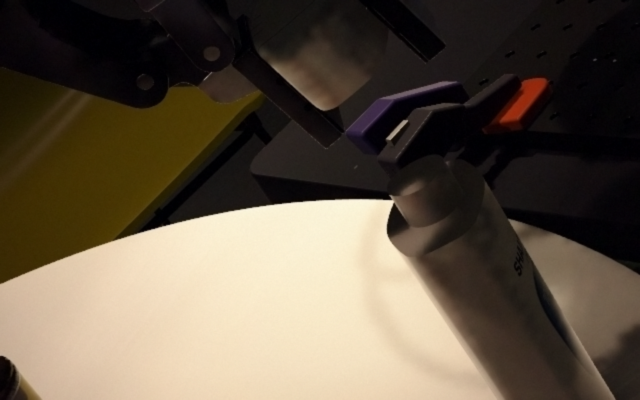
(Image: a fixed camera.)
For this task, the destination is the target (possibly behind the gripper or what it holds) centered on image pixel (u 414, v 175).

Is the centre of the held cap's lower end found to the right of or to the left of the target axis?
Right
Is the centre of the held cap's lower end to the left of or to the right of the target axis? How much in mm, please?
Right, 2.3 mm
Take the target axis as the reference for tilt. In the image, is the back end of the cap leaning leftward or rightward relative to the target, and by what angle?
Leftward, 13°
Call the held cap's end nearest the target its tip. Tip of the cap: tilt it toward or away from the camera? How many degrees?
Toward, 5°
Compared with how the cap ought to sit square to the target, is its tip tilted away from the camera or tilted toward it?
Away from the camera
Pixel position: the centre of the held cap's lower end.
(344, 51)
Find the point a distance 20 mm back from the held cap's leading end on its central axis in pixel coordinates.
(294, 3)
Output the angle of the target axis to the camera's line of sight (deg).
64°
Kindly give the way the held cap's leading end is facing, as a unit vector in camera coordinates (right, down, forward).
[0.67, 0.57, 0.47]
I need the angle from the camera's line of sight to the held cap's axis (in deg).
65°
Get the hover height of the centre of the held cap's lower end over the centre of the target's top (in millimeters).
41.9 mm
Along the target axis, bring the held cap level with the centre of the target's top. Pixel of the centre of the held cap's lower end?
(421, 170)
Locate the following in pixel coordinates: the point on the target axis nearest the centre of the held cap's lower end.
(337, 55)
